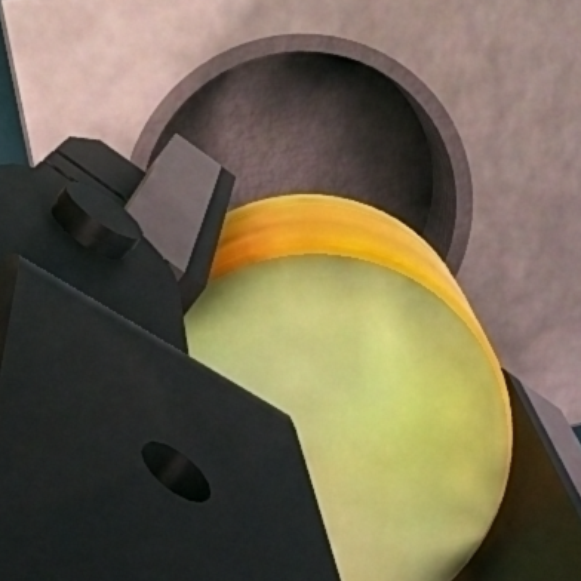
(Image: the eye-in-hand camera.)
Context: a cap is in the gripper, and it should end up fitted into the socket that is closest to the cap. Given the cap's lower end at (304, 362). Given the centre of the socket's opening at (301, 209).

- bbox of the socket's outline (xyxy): [140, 51, 456, 363]
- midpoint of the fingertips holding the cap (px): (301, 378)
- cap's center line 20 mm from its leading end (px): (311, 451)
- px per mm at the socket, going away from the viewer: 8.8
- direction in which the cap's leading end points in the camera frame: [-0.09, -0.08, 0.99]

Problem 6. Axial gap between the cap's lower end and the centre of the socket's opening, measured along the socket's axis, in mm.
Can't tell exactly from nearly end-on: probably 9 to 23 mm. A look from the side would settle it.
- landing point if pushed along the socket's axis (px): (286, 296)
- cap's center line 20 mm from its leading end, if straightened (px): (330, 455)

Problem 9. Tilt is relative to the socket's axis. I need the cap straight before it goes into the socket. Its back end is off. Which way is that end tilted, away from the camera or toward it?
Toward the camera.

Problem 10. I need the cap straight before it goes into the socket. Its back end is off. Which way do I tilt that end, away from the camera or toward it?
Away from the camera.

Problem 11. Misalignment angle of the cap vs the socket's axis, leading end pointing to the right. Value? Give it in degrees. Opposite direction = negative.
4

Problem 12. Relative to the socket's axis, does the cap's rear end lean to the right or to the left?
left

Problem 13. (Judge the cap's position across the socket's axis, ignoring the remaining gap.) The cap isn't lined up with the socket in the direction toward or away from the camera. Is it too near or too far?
Too far

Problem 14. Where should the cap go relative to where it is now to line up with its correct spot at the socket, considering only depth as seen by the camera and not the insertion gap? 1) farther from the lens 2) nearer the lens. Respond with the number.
2

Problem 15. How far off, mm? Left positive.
4.7 mm

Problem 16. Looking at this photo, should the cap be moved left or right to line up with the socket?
It should be moved right.
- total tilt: 4°
